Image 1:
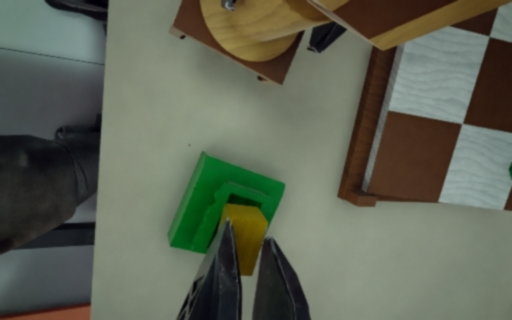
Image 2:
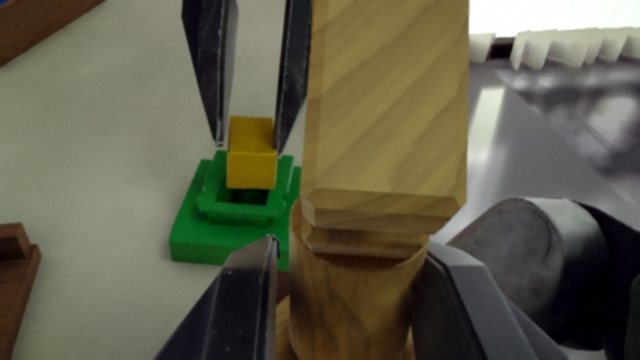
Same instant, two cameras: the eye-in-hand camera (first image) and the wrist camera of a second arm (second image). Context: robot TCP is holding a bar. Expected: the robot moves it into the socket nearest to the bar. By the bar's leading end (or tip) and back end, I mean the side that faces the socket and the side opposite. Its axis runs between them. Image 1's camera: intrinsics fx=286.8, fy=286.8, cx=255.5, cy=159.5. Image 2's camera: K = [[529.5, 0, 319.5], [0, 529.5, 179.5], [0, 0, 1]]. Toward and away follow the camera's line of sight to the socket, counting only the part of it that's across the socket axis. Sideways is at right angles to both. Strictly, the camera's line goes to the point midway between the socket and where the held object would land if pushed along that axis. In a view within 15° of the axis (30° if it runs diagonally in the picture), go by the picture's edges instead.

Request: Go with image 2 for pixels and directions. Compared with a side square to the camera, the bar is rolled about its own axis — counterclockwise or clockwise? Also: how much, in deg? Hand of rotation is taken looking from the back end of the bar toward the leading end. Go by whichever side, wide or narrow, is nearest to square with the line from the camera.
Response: counterclockwise, 2 deg

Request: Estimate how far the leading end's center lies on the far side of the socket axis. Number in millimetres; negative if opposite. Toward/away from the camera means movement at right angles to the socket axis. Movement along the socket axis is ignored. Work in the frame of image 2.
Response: 1.2

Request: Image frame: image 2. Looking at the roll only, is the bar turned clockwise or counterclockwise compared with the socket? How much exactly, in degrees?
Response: counterclockwise, 10 deg

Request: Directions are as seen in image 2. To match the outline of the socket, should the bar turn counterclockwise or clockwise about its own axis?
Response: clockwise

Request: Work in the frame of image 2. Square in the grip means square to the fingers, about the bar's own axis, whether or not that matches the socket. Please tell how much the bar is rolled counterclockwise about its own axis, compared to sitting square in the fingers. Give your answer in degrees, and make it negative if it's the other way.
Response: 8

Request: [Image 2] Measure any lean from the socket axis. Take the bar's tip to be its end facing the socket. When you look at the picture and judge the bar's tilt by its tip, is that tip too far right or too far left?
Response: The tip is too far left.
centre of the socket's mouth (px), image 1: (235, 224)
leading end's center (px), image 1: (234, 231)
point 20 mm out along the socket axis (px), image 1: (251, 247)
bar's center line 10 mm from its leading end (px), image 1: (240, 243)
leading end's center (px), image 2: (250, 168)
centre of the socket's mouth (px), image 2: (247, 179)
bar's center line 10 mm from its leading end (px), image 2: (251, 144)
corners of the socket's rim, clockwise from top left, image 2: (230, 155), (277, 158), (266, 206), (213, 202)
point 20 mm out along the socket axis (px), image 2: (244, 131)
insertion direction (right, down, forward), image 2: [-0.04, 0.79, 0.61]
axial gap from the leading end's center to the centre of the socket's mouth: 3.8 mm
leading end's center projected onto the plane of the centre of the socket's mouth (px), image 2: (251, 177)
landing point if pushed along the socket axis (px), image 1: (232, 227)
